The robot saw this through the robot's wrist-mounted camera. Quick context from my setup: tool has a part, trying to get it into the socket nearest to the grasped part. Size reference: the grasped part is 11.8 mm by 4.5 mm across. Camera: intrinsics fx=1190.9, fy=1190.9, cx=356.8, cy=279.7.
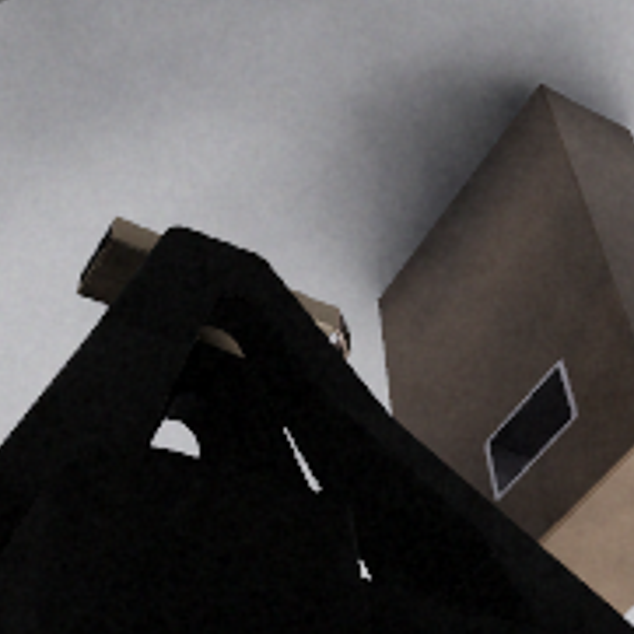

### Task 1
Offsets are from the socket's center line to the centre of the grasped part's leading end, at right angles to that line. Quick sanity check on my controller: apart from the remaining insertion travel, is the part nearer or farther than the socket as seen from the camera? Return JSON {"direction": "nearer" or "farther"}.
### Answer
{"direction": "farther"}

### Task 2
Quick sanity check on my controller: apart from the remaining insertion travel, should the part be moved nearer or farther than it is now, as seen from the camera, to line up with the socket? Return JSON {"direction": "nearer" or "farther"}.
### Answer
{"direction": "nearer"}

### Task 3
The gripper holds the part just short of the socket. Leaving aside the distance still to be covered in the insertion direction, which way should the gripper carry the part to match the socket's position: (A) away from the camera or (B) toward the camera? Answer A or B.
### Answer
B
